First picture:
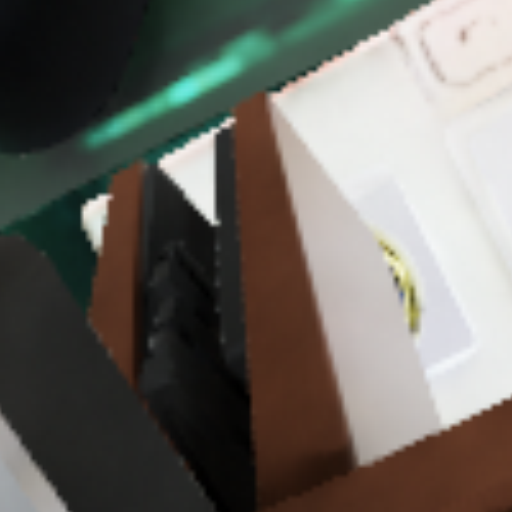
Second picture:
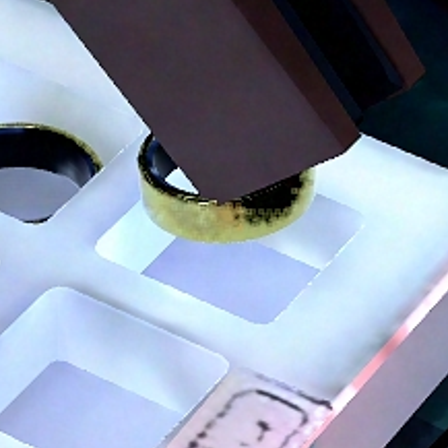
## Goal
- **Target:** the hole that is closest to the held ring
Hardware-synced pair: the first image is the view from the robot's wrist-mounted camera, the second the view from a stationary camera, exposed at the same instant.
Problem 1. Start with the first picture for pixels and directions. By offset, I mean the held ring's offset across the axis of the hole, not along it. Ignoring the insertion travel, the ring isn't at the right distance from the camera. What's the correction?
Move it farther from the camera.
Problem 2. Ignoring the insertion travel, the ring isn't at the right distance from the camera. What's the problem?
It's too close to the camera.
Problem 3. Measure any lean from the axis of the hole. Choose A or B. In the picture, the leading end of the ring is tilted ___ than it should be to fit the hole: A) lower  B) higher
B
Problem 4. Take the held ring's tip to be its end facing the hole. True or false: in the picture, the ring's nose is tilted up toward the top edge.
True
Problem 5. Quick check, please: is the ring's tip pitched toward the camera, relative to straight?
No
